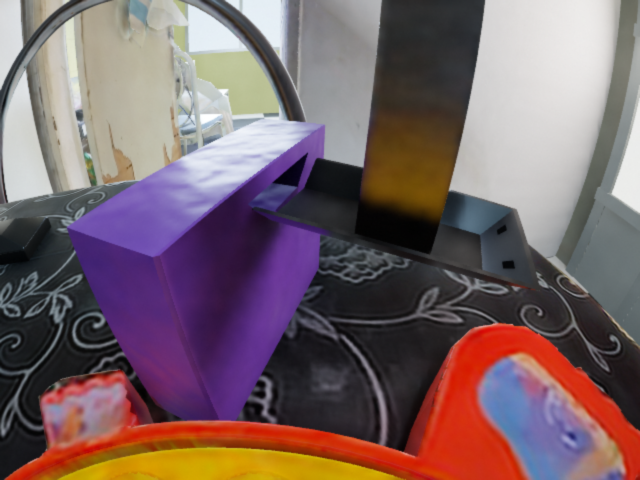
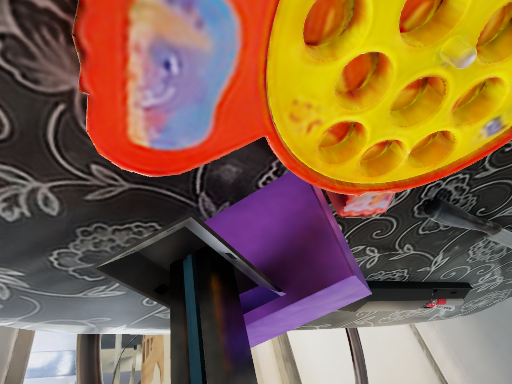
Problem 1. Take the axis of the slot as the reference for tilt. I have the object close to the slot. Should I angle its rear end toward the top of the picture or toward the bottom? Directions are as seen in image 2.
Bottom
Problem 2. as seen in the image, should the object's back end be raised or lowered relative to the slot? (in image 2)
it should be lowered.
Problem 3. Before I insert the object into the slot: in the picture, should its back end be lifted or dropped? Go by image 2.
Dropped
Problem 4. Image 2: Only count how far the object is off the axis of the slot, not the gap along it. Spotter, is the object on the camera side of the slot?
No
